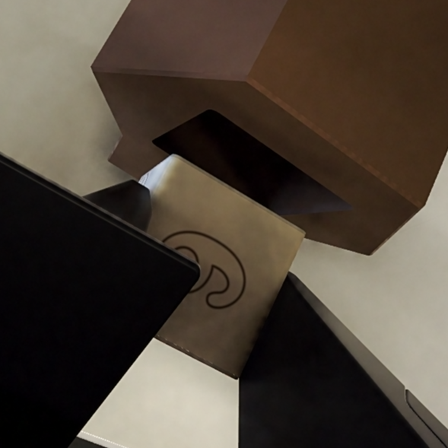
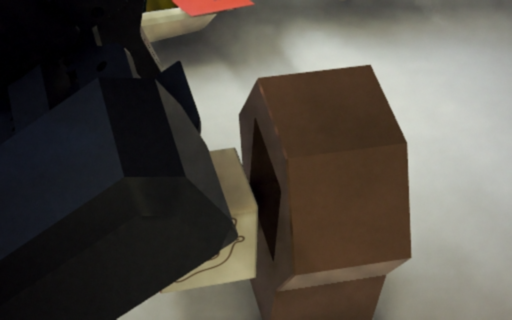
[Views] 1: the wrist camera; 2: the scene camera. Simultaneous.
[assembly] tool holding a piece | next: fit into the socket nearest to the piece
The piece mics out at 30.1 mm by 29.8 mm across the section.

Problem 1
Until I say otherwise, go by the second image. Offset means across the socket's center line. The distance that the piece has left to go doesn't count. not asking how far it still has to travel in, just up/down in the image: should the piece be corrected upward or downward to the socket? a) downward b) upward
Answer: b
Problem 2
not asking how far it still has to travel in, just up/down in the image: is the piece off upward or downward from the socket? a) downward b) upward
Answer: a
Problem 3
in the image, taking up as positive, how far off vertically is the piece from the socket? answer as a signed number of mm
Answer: -6.1 mm
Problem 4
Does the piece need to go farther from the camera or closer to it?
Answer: Closer to the camera, by 5.5 mm.
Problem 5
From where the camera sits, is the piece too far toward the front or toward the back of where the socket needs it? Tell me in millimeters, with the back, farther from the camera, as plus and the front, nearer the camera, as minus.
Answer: +5.5 mm
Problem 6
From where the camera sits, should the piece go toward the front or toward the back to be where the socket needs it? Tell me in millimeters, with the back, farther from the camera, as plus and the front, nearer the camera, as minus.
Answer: -5.5 mm
